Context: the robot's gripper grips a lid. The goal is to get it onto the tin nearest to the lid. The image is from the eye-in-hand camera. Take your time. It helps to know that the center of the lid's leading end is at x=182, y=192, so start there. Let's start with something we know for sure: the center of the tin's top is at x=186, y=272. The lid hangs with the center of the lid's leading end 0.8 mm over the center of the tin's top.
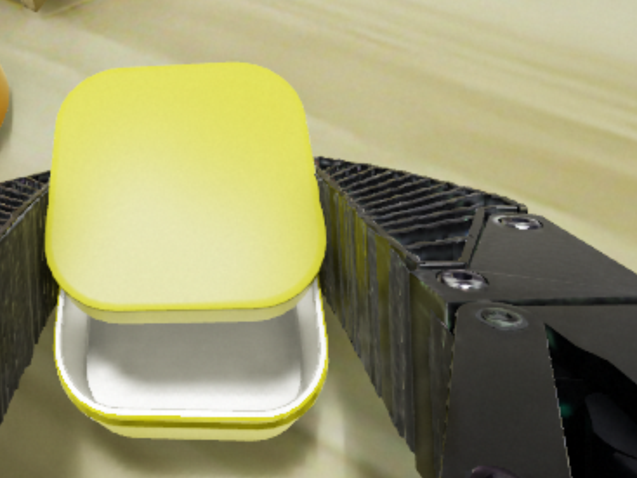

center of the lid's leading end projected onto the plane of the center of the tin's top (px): x=182, y=194
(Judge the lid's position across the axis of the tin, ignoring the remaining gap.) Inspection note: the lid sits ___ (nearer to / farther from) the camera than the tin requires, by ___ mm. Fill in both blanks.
Farther from, 17.3 mm
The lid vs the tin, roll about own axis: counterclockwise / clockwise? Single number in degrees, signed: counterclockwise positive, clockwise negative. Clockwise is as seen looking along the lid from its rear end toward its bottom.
+1.1
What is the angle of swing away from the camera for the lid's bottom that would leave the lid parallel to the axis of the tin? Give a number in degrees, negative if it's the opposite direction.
-1.5
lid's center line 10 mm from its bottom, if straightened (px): x=180, y=172
